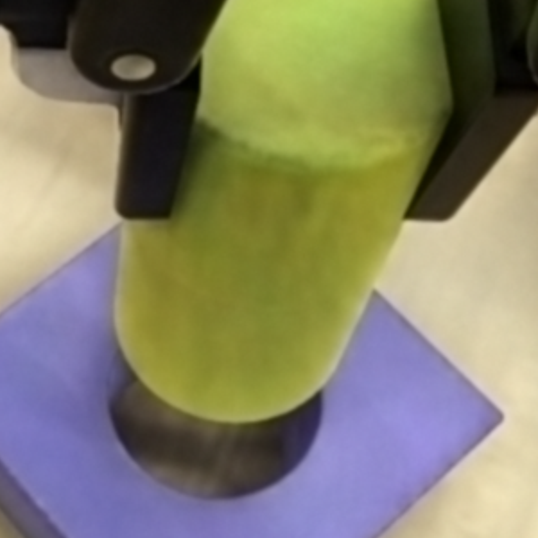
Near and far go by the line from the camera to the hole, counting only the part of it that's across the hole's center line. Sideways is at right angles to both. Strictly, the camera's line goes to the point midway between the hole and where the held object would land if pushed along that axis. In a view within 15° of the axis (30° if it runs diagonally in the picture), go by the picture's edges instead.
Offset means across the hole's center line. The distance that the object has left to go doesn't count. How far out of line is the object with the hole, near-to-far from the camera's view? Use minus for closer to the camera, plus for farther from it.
+4 mm
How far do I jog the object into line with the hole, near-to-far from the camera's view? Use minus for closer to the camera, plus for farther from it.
-4 mm
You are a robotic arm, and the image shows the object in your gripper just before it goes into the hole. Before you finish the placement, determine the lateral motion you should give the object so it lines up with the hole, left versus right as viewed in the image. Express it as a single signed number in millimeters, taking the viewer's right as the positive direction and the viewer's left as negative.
+2 mm
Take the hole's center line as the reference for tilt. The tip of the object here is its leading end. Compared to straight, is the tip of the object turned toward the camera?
Yes
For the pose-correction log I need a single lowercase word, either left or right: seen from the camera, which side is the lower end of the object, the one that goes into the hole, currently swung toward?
right
